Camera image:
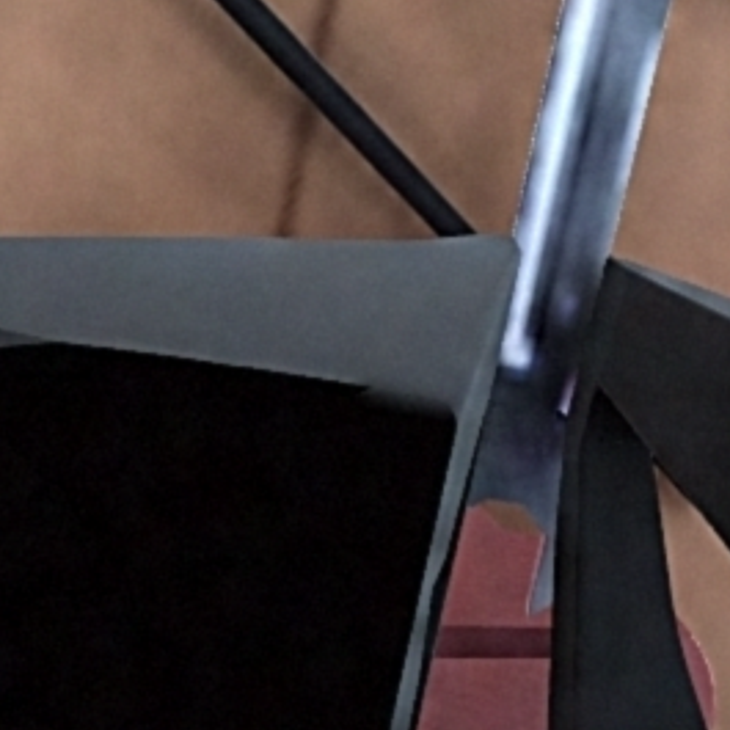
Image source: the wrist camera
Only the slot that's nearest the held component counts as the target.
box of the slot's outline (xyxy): [369, 623, 579, 657]
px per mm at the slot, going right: 8.5
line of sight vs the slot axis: 54°
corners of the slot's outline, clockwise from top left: [369, 623], [565, 626], [579, 657], [375, 656]

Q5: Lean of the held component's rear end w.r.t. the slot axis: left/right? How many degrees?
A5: 1° right

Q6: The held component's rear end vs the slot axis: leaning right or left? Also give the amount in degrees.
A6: 1° right

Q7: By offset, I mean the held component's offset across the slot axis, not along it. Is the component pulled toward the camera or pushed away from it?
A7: pulled

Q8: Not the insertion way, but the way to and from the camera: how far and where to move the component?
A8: 3 mm farther from the camera
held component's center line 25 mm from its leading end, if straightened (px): [520, 398]

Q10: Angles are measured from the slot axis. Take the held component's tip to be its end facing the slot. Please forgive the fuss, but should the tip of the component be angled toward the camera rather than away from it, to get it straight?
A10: Yes

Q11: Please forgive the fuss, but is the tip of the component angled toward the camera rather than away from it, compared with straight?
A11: No
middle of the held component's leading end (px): [480, 603]
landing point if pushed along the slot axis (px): [469, 658]

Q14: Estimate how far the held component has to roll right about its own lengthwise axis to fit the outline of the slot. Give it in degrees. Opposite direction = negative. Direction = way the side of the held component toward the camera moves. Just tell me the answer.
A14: 13

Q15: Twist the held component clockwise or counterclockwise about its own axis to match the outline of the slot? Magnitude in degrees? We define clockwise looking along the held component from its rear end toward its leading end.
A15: 13° counterclockwise
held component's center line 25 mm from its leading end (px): [524, 409]
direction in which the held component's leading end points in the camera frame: [-0.21, 0.89, 0.41]
